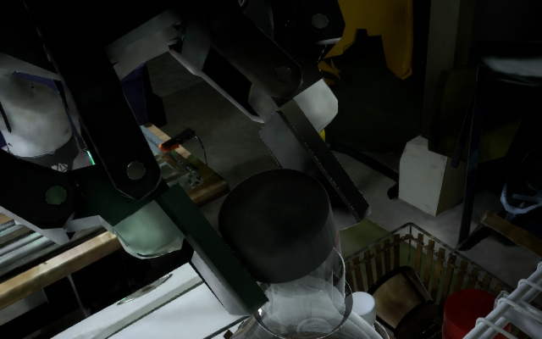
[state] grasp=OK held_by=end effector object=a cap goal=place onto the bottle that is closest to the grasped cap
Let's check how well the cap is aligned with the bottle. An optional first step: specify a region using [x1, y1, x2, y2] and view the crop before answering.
[180, 129, 390, 339]
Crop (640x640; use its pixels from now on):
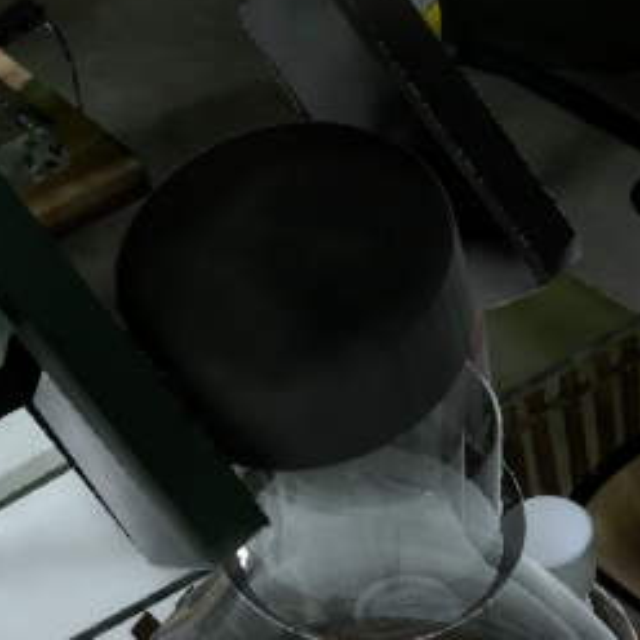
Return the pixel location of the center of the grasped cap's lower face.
x=308, y=330
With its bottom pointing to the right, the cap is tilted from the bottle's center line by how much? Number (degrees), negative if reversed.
+8
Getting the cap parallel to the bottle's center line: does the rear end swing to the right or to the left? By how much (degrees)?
Right, 8°
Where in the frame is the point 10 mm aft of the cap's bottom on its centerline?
x=285, y=259
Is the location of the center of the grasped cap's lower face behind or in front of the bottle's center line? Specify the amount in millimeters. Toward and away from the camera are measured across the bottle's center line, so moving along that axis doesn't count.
Behind, 4.1 mm
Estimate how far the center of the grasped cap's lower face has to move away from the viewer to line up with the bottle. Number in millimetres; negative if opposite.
-4.1
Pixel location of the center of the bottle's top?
x=361, y=411
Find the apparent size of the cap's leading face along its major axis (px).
335 px
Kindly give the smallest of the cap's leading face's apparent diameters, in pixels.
259 px
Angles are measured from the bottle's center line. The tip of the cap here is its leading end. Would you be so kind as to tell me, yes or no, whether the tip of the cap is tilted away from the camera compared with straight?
Yes
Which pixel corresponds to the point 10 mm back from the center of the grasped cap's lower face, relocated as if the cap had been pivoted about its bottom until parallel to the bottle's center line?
x=300, y=242
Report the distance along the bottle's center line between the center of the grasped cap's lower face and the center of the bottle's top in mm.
6.5 mm
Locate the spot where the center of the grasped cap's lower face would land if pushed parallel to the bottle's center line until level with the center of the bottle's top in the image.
x=313, y=384
